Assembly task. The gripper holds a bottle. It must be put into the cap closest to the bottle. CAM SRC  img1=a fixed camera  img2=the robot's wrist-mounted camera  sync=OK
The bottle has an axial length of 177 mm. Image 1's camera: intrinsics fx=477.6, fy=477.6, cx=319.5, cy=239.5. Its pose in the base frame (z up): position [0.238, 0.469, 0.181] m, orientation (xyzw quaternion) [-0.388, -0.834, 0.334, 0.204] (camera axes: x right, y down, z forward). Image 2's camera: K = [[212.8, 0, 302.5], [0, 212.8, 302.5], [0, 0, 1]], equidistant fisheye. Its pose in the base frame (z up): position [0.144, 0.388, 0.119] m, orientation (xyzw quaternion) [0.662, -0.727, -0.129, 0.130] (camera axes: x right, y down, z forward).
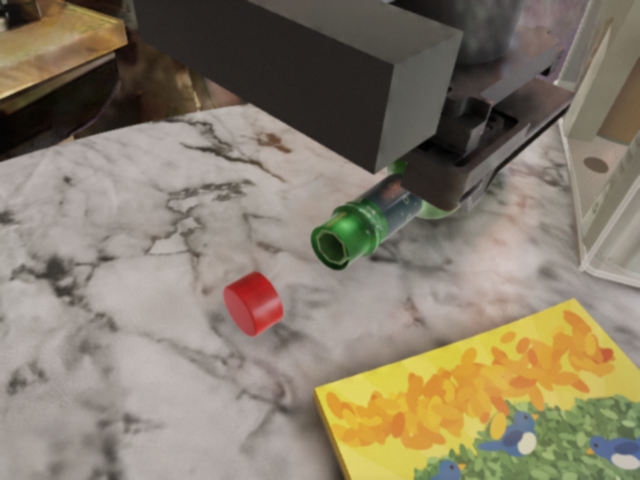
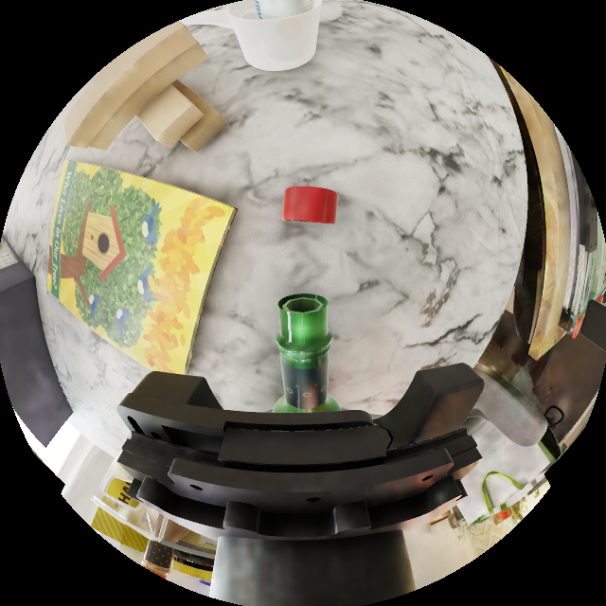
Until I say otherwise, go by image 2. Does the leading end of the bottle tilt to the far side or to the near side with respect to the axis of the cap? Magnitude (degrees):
2° to the near side

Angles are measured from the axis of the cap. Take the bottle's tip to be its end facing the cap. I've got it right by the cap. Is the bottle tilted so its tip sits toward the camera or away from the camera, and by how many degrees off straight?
Tip toward the camera, 2°

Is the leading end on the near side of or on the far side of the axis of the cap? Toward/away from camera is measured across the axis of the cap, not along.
near side

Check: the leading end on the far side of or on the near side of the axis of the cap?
near side

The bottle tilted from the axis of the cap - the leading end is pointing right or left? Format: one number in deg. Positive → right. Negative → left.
-6

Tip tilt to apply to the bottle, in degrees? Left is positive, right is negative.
-6°
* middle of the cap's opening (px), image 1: (265, 295)
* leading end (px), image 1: (329, 248)
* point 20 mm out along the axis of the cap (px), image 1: (302, 273)
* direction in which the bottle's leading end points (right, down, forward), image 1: [-0.65, 0.46, -0.60]
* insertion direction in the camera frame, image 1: [-0.74, 0.43, -0.52]
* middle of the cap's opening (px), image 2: (308, 221)
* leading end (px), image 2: (302, 302)
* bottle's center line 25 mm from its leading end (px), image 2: (304, 348)
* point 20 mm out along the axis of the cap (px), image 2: (305, 265)
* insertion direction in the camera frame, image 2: [0.08, -0.93, -0.36]
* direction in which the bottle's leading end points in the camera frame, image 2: [-0.03, -0.92, -0.39]
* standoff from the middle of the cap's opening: 0.036 m
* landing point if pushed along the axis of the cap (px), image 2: (309, 221)
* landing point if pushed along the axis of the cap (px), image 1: (265, 286)
